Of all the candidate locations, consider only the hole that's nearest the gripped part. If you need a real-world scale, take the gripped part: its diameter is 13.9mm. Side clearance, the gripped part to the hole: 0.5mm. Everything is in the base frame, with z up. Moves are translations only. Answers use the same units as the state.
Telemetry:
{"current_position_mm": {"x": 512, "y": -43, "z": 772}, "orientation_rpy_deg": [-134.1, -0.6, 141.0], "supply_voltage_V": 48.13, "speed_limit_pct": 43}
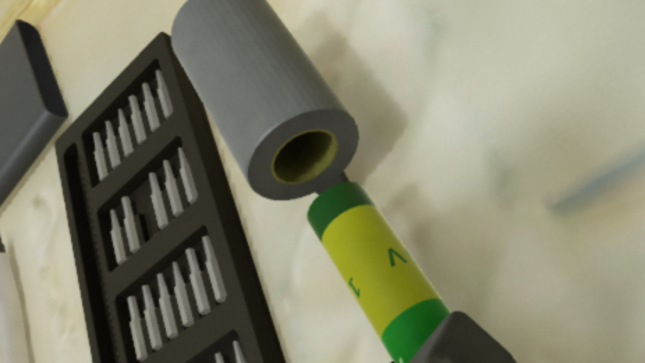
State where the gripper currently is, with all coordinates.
{"x": 512, "y": -43, "z": 772}
